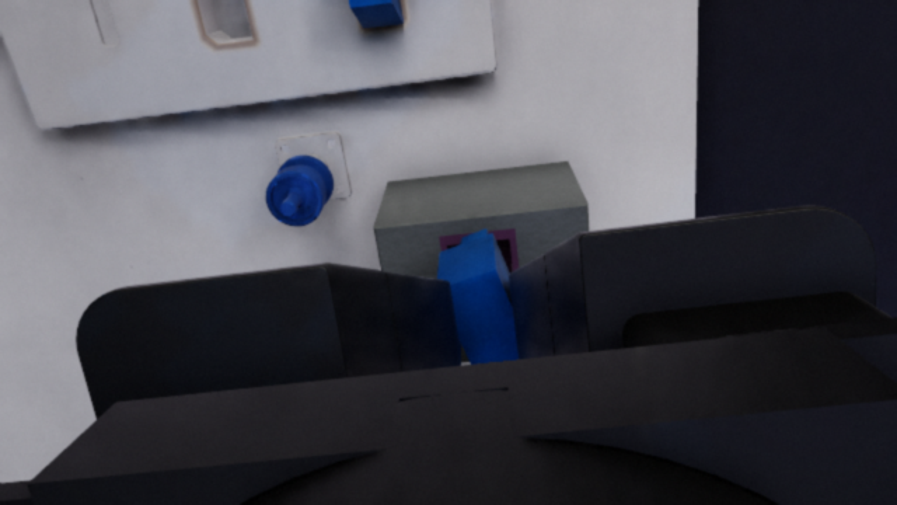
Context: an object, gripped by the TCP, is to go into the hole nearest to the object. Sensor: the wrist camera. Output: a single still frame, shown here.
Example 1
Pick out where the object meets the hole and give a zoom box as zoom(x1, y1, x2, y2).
zoom(340, 130, 600, 390)
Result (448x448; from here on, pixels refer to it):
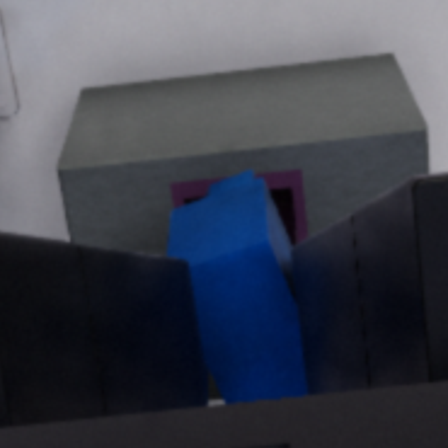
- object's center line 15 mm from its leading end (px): (248, 288)
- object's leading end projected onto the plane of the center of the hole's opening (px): (246, 224)

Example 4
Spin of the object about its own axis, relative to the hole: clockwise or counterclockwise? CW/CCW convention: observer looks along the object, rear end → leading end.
counterclockwise

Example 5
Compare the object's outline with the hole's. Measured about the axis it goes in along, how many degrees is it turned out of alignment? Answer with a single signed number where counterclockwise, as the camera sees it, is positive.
+15 degrees

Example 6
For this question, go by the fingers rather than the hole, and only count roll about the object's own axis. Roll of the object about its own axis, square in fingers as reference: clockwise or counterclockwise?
counterclockwise
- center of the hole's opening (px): (247, 271)
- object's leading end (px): (246, 234)

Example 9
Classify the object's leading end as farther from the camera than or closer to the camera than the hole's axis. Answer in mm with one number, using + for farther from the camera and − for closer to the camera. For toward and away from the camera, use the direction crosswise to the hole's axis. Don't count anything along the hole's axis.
-6.9

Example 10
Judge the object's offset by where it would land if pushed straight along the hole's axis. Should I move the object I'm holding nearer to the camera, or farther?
I should move it farther.
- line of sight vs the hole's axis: 27°
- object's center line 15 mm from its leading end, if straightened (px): (249, 286)
